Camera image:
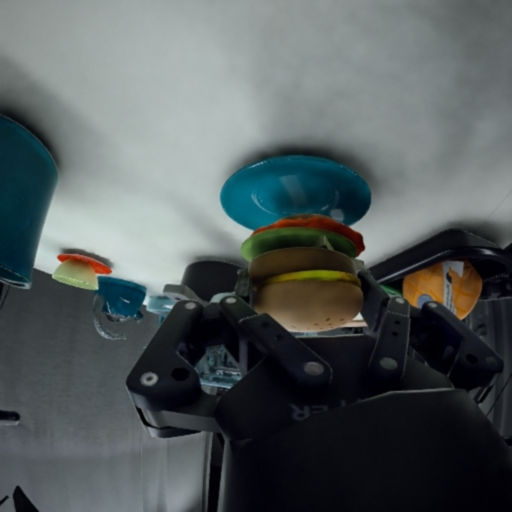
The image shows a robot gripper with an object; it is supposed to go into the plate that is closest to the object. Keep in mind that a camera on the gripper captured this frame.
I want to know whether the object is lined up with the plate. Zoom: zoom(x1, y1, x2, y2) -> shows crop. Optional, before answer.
zoom(120, 110, 430, 420)
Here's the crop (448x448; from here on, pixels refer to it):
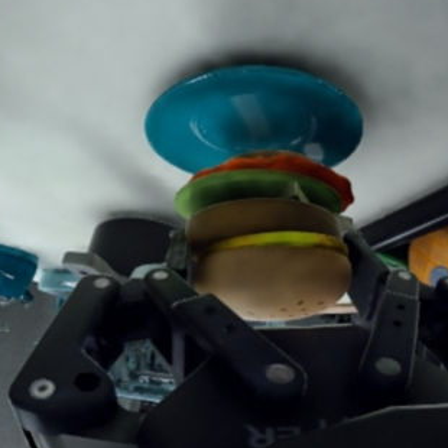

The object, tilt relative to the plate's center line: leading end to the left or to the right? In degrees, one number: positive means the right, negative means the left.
-2

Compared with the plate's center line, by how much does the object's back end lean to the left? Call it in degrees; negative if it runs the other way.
-2

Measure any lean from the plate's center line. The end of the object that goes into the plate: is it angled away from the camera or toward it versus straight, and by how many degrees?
Away from the camera, 2°

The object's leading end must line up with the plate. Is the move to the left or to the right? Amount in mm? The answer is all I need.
Left, 6.6 mm

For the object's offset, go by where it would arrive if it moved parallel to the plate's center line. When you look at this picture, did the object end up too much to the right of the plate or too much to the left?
right

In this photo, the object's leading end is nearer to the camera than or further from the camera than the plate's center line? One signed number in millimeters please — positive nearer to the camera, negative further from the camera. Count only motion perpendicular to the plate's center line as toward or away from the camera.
-11.8

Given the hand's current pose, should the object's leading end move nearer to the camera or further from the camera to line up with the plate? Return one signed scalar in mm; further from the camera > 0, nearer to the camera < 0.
-11.8
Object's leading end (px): (268, 174)
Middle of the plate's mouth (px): (253, 141)
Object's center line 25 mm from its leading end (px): (270, 225)
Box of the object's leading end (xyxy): [215, 147, 320, 195]
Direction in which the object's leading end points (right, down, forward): [0.04, -0.93, 0.37]

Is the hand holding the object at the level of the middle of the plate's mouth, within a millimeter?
No
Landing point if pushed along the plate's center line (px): (267, 153)
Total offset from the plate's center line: 13.5 mm
